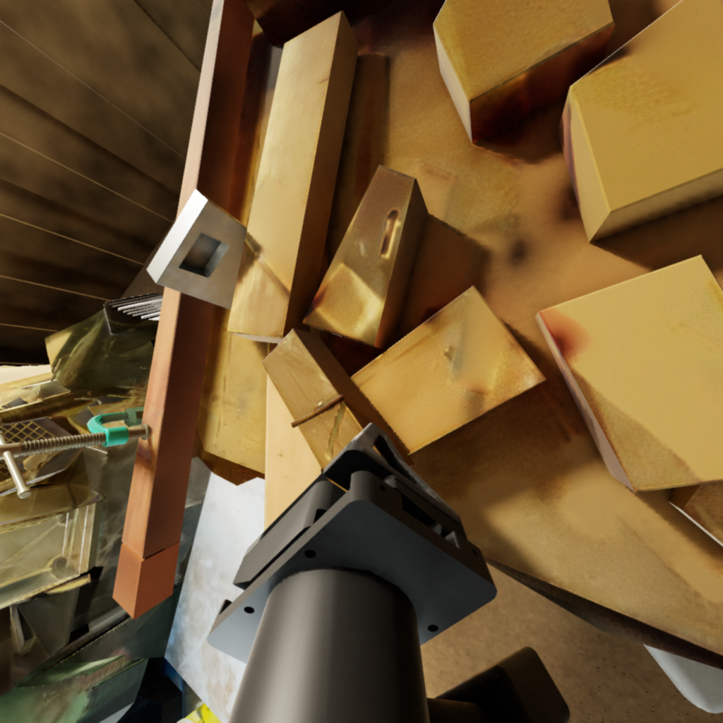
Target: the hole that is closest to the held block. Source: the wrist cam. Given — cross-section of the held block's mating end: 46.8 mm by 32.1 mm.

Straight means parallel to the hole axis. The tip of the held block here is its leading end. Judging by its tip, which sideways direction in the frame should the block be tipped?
Left

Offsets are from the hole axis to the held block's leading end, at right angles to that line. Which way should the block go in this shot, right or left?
It should go left.

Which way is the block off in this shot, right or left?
It's off to the right.

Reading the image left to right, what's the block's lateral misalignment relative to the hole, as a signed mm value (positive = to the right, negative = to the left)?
+2.2 mm

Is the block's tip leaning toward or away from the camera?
It's leaning away from the camera.

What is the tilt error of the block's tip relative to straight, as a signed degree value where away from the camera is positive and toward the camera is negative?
+2°

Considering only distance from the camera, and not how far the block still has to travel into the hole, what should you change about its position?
Move it closer to the camera

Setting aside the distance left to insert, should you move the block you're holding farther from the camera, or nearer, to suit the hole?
Nearer

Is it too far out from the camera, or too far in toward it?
Too far out from the camera, 10.3 mm.
